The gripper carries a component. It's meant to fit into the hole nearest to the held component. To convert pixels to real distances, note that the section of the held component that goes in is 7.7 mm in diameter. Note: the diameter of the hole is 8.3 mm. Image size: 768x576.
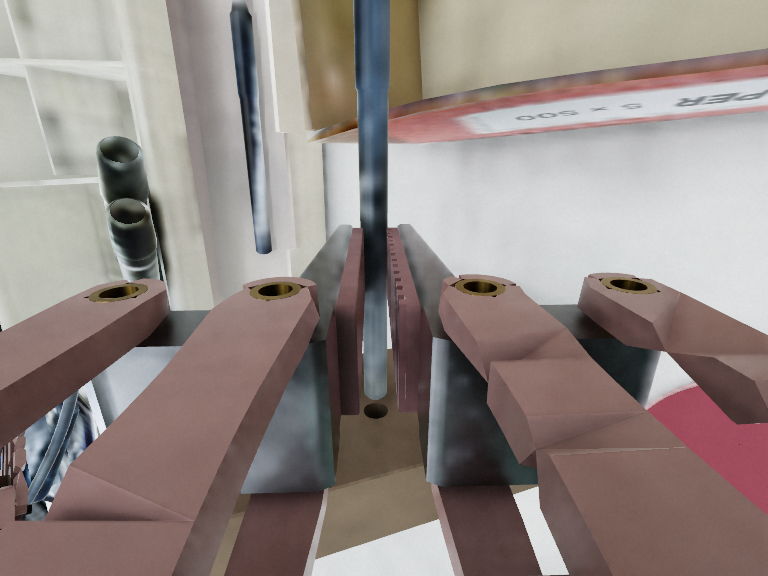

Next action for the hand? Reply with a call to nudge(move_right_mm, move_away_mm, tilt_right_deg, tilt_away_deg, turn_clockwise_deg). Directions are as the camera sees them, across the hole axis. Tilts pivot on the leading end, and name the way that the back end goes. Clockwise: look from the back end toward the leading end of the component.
nudge(0.1, -2.5, 1, 4, 0)
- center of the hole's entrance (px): (375, 410)
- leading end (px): (375, 394)
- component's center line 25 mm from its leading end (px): (375, 331)
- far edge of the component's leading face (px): (375, 386)
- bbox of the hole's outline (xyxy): [363, 403, 388, 418]
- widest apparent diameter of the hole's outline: 24 px
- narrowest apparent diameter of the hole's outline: 16 px
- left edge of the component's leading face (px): (364, 394)
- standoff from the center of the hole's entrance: 5 mm
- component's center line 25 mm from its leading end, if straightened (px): (375, 328)
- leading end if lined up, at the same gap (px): (375, 398)
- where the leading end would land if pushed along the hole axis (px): (375, 406)
